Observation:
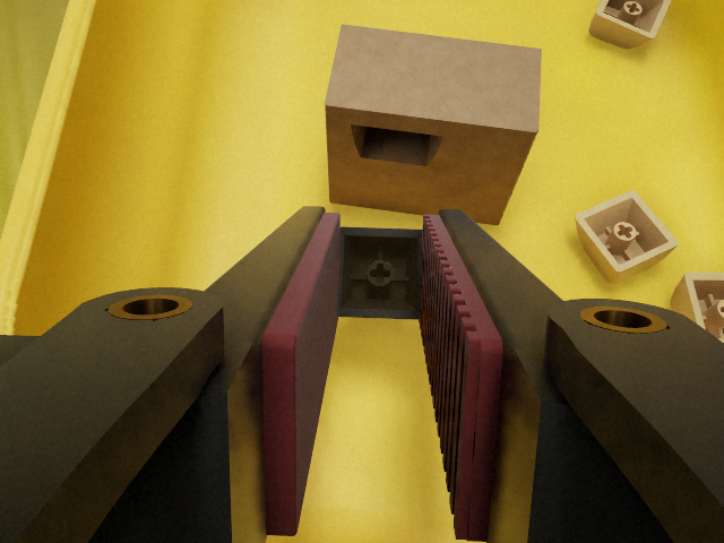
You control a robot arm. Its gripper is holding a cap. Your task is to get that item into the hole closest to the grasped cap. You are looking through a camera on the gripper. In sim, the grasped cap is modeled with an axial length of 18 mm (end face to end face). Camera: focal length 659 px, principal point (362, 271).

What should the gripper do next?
Swing the cap's back end 7° left and 12° to the near side, pivoting on its leading end. Then slide it straight in.
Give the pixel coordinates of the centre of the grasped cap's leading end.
(380, 233)
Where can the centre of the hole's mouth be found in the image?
(395, 146)
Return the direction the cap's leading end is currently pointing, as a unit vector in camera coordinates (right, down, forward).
[0.03, -0.97, 0.24]
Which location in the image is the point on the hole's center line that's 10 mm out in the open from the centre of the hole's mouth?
(389, 184)
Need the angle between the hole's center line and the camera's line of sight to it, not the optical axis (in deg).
54°
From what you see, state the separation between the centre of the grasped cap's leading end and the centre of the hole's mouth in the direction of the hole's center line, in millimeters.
22 mm
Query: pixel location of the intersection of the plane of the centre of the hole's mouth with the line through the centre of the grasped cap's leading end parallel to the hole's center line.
(394, 147)
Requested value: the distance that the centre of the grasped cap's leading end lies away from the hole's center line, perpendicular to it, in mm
0 mm
